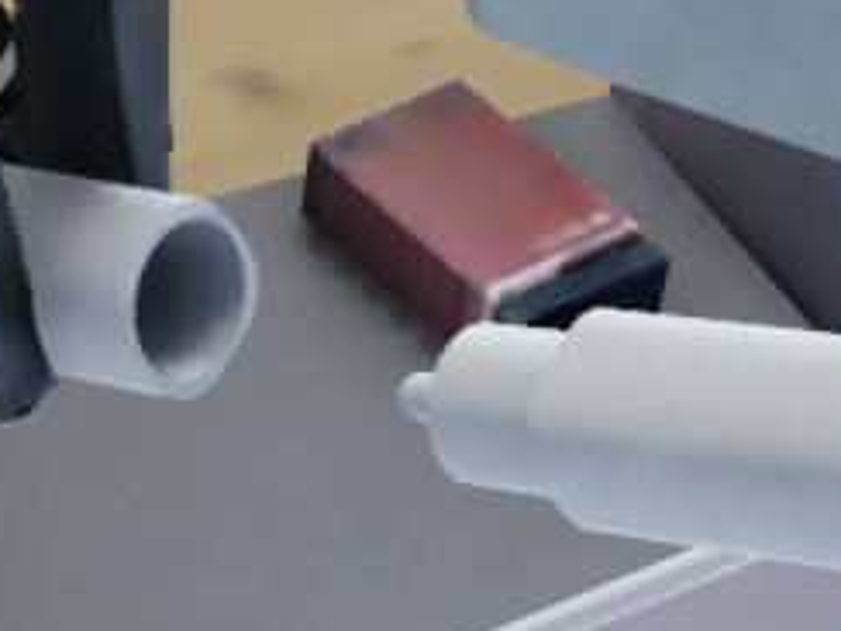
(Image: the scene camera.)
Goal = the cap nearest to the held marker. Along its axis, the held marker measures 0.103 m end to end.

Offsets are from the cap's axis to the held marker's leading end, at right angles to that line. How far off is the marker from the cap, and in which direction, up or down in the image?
3 mm down
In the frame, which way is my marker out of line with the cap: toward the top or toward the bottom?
bottom
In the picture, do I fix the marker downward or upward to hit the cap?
Fix it upward in the picture.
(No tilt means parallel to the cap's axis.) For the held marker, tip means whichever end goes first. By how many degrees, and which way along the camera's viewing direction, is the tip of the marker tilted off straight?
2° away from the camera
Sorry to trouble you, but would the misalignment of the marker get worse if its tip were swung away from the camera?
Yes
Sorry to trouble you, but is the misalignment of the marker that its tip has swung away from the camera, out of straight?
Yes
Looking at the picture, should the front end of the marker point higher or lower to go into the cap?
higher
